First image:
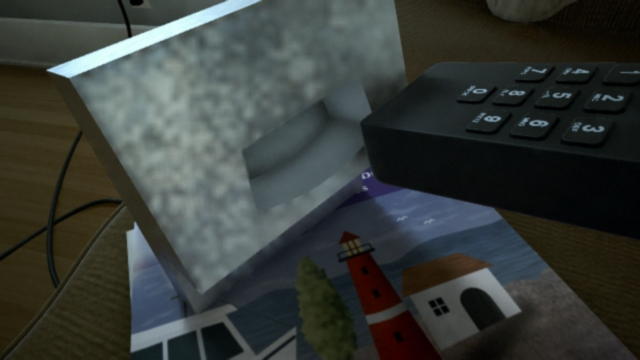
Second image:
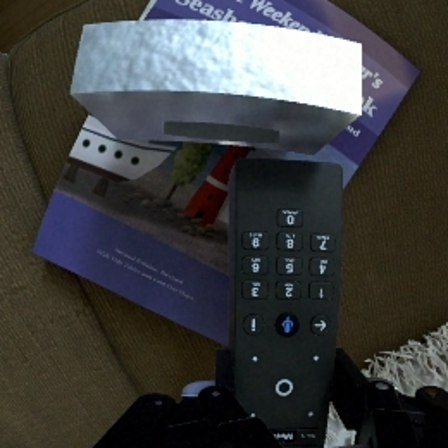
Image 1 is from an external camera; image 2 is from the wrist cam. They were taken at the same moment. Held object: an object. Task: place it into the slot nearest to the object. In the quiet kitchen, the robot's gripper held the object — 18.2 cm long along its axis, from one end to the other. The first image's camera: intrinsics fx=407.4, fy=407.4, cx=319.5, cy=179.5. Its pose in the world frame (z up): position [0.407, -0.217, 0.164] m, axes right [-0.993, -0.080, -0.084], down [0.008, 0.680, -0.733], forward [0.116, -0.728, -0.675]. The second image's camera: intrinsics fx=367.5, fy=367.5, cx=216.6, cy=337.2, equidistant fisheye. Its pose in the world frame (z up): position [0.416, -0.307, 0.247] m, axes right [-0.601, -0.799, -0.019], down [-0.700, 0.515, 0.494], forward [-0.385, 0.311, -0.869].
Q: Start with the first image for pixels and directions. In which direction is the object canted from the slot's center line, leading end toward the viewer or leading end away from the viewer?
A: toward
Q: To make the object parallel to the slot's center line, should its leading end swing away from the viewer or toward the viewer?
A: away
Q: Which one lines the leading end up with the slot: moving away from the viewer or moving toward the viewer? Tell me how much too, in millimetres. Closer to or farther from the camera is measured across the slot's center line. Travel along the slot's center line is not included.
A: toward, 25.5 mm
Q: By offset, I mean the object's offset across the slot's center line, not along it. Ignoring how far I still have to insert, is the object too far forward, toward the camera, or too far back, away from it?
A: It's too far back.
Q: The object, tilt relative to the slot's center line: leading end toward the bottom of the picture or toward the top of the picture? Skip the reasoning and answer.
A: down
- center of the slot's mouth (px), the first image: (316, 145)
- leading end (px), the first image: (404, 122)
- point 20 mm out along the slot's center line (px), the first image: (366, 160)
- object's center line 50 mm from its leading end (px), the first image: (589, 142)
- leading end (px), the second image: (285, 163)
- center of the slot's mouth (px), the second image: (220, 132)
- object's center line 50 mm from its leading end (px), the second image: (284, 280)
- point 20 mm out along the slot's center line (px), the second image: (216, 179)
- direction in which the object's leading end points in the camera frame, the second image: [0.00, -0.97, -0.24]
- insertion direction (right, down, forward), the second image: [0.09, -0.96, -0.26]
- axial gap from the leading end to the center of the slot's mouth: 8.9 mm
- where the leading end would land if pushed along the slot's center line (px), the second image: (287, 143)
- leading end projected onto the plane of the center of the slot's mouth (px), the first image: (382, 118)
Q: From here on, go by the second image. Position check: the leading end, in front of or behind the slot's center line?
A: behind
